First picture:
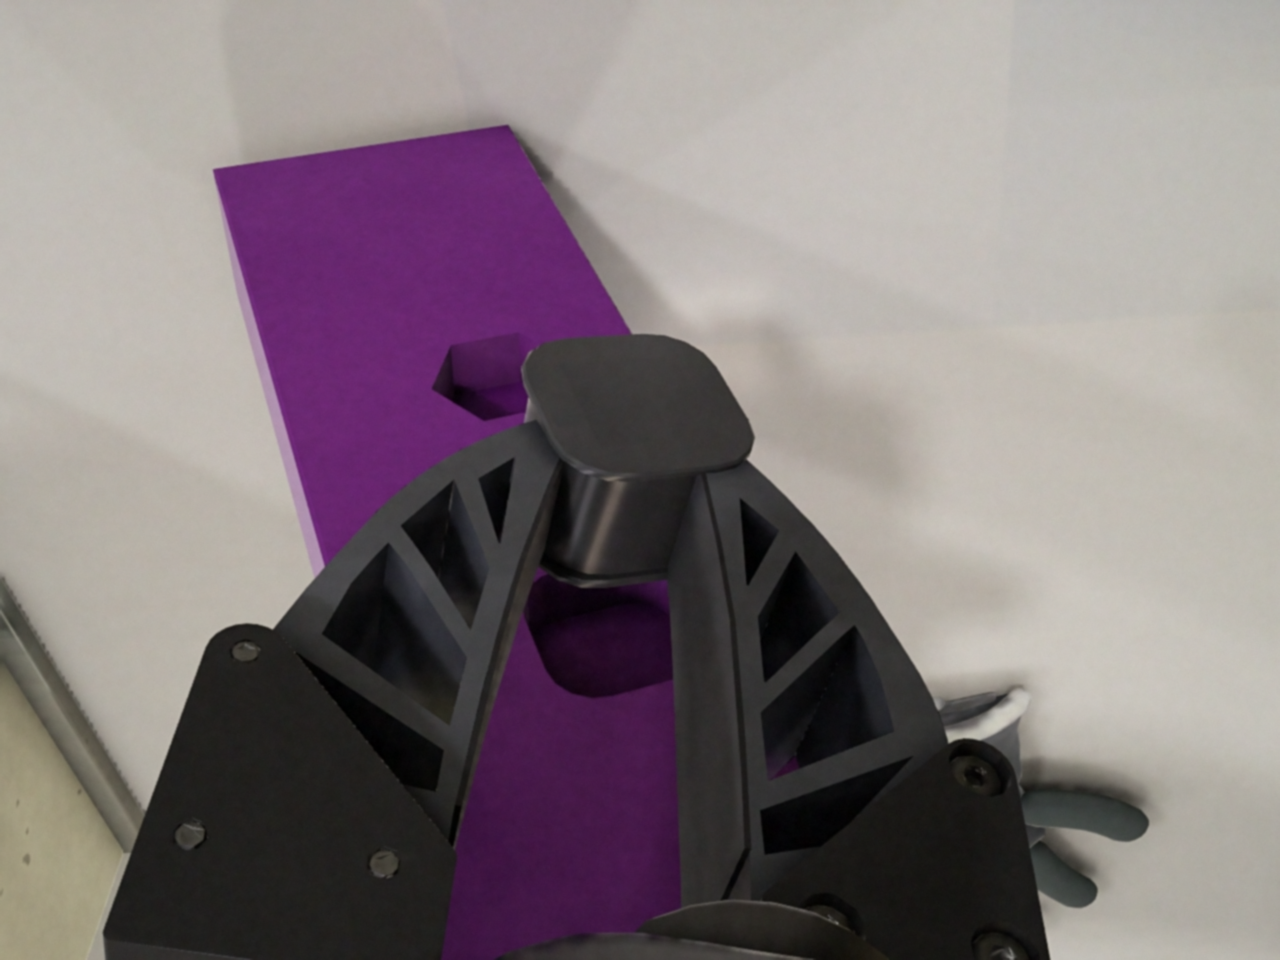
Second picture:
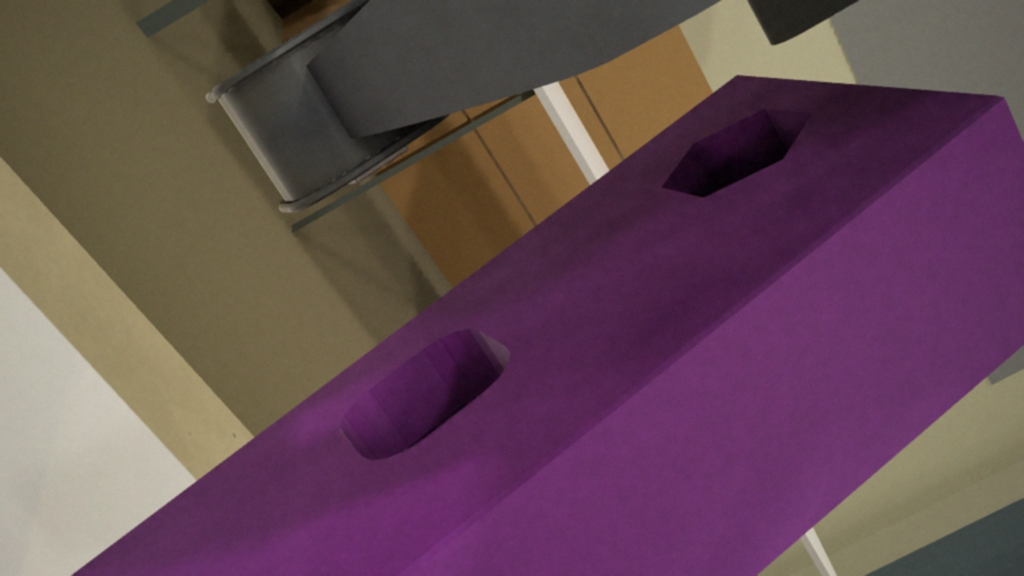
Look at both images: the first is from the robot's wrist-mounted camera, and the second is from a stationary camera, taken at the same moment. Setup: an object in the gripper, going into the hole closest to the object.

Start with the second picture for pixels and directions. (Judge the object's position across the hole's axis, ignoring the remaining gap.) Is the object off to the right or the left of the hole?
It's off to the right.

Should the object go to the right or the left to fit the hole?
It should go to the left.

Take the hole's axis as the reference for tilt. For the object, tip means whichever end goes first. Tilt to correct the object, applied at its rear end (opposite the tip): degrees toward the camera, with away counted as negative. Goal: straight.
10°

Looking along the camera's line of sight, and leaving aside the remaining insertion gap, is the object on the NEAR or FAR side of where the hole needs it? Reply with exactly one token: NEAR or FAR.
NEAR

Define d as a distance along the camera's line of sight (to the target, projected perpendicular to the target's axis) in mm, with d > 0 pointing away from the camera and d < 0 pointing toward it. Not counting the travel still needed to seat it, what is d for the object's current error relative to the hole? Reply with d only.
-4
